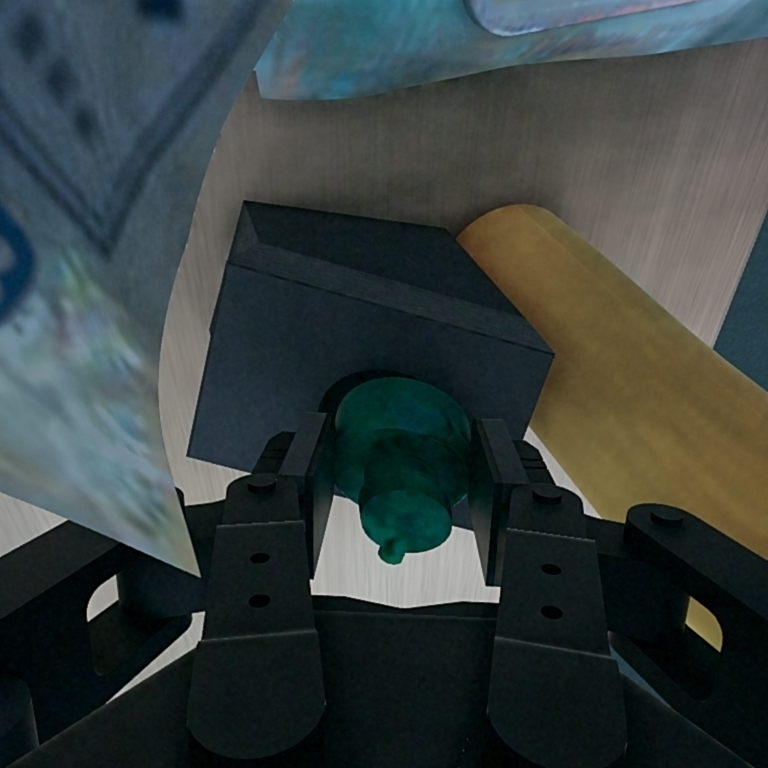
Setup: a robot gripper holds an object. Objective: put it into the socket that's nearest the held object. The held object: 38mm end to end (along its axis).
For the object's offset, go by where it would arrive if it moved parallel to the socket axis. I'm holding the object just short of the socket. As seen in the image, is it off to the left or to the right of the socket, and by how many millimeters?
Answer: To the right, 4.2 mm

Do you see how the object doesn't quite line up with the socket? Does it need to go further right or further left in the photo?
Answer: It needs to go further left.

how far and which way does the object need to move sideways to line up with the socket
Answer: 4.2 mm left

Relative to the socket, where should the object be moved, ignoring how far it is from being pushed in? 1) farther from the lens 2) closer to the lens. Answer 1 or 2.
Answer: 1

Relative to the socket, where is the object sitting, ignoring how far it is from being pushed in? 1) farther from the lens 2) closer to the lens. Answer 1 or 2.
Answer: 2

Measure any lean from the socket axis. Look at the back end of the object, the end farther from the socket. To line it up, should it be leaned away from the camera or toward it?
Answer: Toward it

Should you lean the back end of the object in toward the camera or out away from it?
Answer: toward
